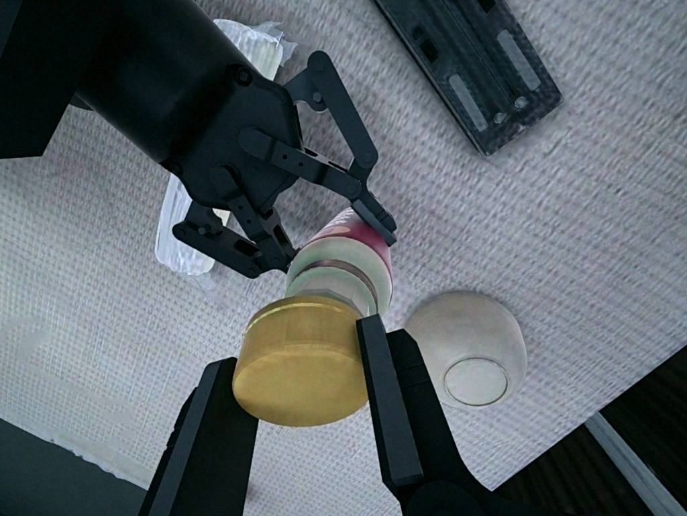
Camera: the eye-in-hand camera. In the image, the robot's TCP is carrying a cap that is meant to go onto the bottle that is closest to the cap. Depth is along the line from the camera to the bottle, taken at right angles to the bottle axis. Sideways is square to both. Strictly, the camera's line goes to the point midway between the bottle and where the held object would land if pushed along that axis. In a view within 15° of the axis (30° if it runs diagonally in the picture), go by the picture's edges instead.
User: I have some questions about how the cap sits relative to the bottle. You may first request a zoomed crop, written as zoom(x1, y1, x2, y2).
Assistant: zoom(220, 240, 430, 450)
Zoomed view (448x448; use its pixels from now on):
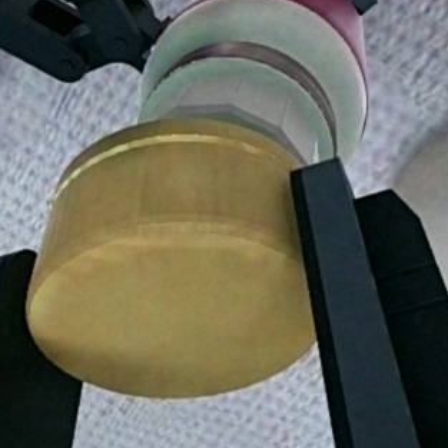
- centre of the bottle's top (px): (216, 196)
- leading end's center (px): (187, 214)
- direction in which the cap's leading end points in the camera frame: [-0.07, -0.55, 0.83]
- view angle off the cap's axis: 51°
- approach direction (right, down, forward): [0.14, -0.31, 0.94]
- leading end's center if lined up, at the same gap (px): (205, 226)
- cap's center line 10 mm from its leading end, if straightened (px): (168, 258)
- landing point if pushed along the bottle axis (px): (200, 185)
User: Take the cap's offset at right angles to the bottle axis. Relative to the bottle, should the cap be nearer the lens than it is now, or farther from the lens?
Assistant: Farther
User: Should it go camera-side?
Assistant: No.
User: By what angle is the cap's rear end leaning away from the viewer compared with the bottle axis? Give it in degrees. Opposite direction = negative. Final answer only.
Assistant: 10
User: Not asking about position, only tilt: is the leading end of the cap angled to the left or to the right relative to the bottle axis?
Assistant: left
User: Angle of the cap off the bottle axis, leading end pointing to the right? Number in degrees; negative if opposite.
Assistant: -16
